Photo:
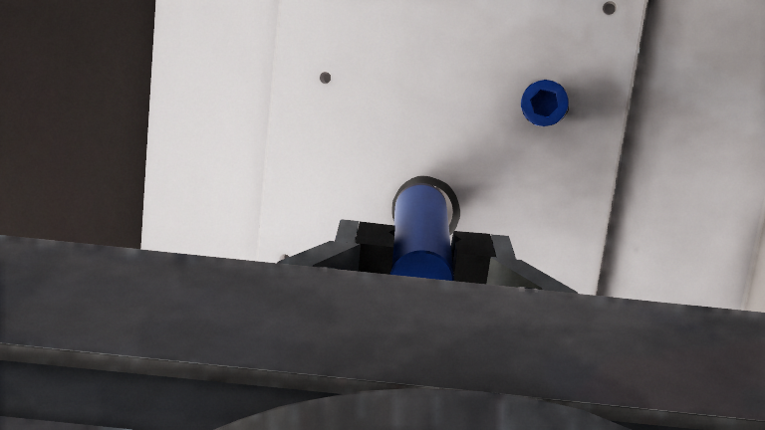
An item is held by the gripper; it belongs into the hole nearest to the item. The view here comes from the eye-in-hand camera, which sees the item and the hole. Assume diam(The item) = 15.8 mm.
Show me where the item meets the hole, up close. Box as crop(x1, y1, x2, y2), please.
crop(310, 120, 480, 290)
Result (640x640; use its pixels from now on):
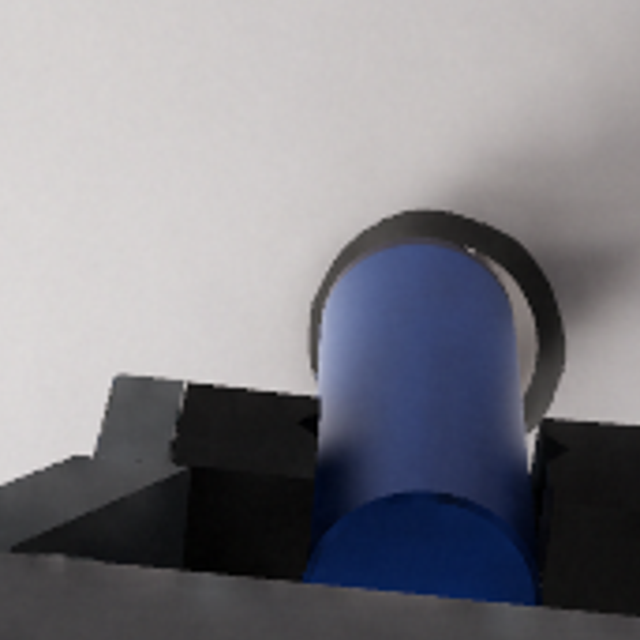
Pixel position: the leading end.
(417, 325)
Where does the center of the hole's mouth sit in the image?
(435, 343)
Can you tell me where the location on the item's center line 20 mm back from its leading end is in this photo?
(418, 424)
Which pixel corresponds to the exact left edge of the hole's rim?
(335, 340)
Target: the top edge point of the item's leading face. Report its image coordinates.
(418, 234)
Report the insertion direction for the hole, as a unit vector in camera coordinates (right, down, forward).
[0.24, -0.14, 0.96]
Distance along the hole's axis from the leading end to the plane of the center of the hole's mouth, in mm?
Can't tell exactly when looking along the axis: about 0 to 21 mm. A look from the side would settle it.
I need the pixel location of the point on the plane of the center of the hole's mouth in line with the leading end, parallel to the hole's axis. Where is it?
(430, 317)
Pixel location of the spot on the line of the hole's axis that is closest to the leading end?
(423, 353)
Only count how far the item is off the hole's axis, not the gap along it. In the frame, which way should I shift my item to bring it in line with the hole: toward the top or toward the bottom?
bottom
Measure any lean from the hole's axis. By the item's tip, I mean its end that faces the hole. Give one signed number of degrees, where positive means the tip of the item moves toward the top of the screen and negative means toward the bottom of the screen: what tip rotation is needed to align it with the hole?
-14
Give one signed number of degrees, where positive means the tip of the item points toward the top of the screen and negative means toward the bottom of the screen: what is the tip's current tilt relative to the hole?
14
